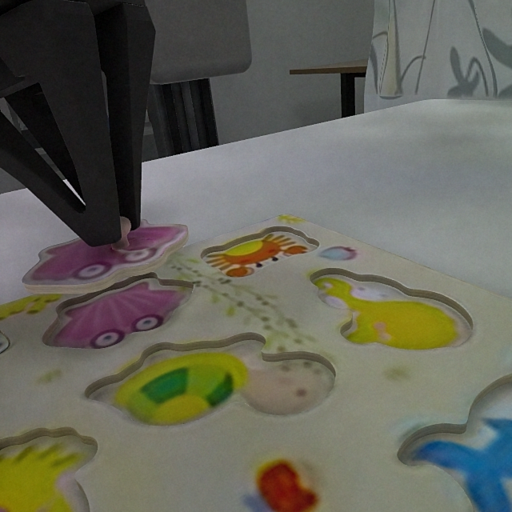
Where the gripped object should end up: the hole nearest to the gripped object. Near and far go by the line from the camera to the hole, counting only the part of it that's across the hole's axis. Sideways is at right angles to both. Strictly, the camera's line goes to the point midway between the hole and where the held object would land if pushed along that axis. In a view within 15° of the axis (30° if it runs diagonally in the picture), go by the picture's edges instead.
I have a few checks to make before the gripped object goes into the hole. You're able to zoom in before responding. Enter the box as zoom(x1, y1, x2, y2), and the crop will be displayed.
zoom(0, 150, 290, 440)
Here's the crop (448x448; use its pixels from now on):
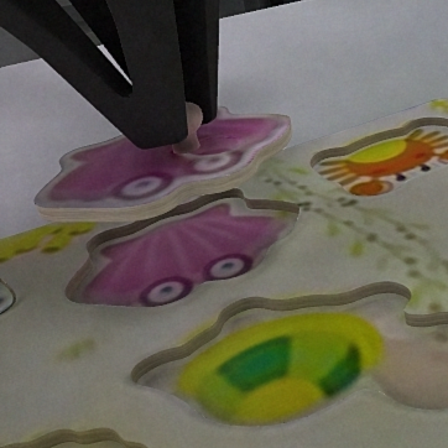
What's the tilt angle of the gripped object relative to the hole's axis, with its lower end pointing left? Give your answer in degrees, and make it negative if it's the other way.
0
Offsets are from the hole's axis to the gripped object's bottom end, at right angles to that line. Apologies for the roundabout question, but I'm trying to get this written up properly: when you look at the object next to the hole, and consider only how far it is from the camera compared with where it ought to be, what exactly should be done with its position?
Move it farther from the camera
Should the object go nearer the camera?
No
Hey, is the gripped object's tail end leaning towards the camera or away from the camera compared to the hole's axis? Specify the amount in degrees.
0°
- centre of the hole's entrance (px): (188, 243)
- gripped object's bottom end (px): (173, 164)
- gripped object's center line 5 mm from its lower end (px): (168, 147)
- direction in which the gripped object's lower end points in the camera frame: [0.12, 0.89, 0.43]
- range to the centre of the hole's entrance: 19.6 cm
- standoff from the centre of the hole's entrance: 27.1 mm
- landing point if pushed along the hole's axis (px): (199, 250)
